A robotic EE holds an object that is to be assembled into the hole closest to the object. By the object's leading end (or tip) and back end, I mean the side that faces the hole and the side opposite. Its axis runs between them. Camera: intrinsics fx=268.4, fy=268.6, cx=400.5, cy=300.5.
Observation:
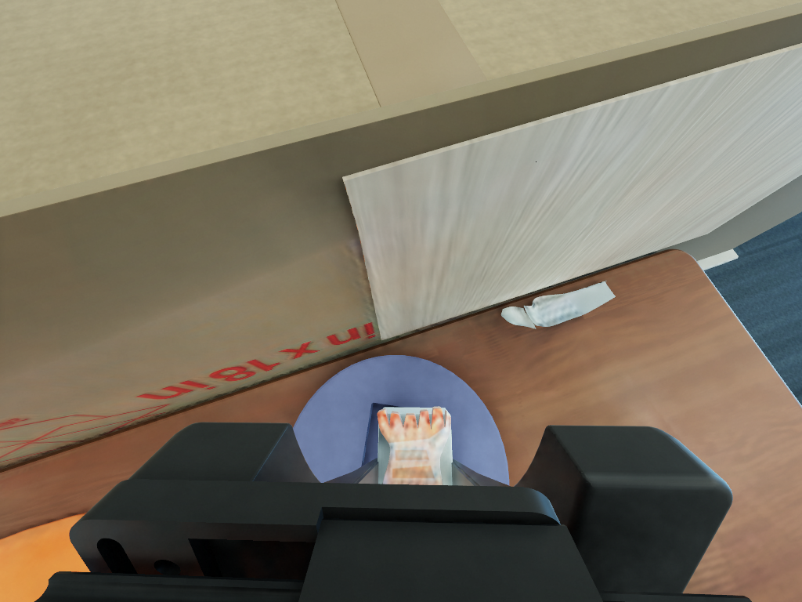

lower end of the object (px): (414, 471)
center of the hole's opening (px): (394, 470)
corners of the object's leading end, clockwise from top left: (383, 406), (445, 407), (450, 544), (380, 542)
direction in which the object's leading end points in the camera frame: [0.04, 0.23, 0.97]
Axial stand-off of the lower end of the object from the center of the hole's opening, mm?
Can't tell exactly from nearly end-on: roughly 7 to 27 mm. A side view would help.
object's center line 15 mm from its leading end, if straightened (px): (415, 480)
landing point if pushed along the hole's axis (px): (414, 465)
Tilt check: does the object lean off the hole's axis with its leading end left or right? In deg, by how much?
right, 1.6 degrees
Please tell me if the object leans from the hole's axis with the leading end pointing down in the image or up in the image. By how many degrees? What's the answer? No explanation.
up, 4.6 degrees
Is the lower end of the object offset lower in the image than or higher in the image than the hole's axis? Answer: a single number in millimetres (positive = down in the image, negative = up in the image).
-2.4
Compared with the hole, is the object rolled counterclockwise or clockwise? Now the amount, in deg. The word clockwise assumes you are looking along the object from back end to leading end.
counterclockwise, 7.8 degrees
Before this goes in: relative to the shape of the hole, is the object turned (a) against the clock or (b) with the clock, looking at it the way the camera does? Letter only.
a
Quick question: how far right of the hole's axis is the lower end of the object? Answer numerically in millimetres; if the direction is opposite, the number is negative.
11.6
